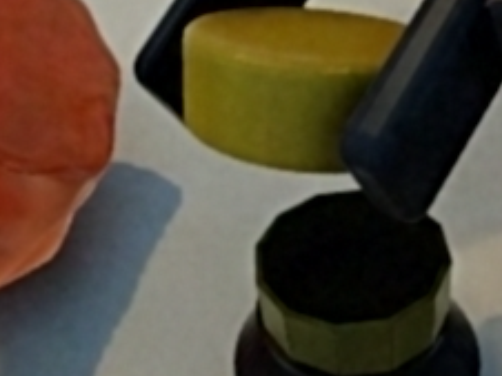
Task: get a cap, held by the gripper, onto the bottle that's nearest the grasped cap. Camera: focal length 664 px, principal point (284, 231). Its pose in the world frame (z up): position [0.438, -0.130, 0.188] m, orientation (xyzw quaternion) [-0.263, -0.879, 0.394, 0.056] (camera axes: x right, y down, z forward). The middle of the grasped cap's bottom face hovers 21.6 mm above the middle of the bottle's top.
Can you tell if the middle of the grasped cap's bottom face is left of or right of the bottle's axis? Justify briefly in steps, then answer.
Leading end at (308, 128), bottle at (349, 252)
Gap along the axis ≈ 21.6 mm
Pushed straight on, it lands at (318, 222)
Its miss has a component of 29.1 px left
Scale that way ≈ 5.35 px/mm
Offset = 29.1 / 5.35 = 5.4 mm
Answer: Left

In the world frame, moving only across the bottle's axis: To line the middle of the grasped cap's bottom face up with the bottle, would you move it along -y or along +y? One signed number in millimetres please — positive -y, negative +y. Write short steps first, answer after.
Move right ≈ 5.4 mm, along [-0.86, 0.51, 0.00]
Move farther from the camera ≈ -8.8 mm, along [-0.51, -0.86, 0.00]
y: 5.4 × 0.51 + -8.8 × -0.86 = 10.3 mm
Answer: -10.3

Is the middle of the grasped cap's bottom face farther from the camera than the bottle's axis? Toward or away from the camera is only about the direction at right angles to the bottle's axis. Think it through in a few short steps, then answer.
Leading end at (308, 128), bottle at (349, 252)
Gap along the axis ≈ 21.6 mm
Pushed straight on, it lands at (318, 222)
Its miss has a component of 32.7 px farther from the camera
Scale that way ≈ 3.71 px/mm
Offset = 32.7 / 3.71 = 8.8 mm
Answer: Yes

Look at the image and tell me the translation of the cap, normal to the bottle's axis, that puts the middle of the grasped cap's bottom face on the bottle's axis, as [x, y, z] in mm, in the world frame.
[-0.2, 10.3, 0.0]

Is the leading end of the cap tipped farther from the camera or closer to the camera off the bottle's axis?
Closer

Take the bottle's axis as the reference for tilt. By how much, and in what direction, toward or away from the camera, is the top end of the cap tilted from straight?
15° away from the camera

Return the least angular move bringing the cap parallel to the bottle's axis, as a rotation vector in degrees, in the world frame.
[-8, 16, 0]

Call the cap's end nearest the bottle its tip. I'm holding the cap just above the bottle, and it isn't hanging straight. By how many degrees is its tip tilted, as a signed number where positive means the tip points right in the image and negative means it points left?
-9°

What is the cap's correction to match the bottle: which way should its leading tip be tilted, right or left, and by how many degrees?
Right, 9 degrees

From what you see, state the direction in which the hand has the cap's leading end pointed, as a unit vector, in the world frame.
[0.27, 0.14, -0.95]
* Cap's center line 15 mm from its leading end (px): (315, 39)
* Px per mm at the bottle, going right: 5.5
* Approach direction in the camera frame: [0.11, 0.72, 0.68]
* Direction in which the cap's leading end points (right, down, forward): [-0.06, 0.88, 0.48]
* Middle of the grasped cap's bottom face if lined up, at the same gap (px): (344, 157)
